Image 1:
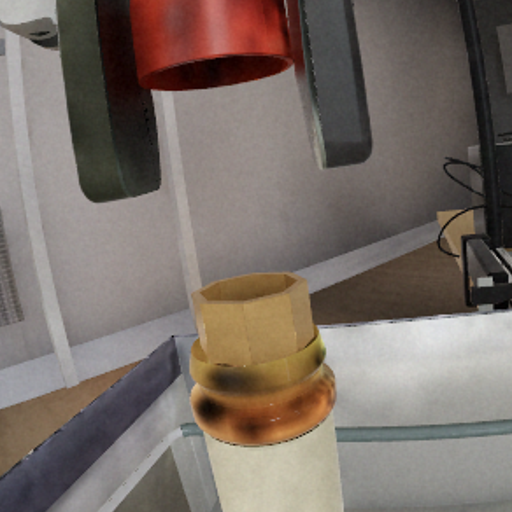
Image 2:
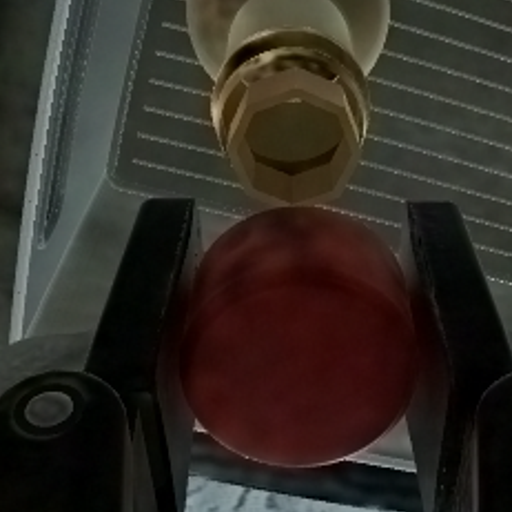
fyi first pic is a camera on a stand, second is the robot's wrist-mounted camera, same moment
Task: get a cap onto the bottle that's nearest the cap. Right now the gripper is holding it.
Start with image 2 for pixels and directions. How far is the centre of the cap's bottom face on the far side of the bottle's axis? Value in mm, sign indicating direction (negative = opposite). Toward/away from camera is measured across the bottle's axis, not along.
+3.7

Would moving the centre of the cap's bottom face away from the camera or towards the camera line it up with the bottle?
towards
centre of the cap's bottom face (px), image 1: (216, 74)
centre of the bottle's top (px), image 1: (247, 286)
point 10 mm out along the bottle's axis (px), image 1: (238, 228)
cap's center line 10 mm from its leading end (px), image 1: (208, 14)
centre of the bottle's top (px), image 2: (293, 152)
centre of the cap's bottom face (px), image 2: (299, 304)
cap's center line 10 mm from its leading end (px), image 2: (301, 357)
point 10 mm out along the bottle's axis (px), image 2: (294, 181)
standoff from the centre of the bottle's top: 34.8 mm
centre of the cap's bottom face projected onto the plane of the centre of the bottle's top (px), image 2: (295, 175)
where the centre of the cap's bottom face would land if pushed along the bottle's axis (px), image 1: (248, 292)
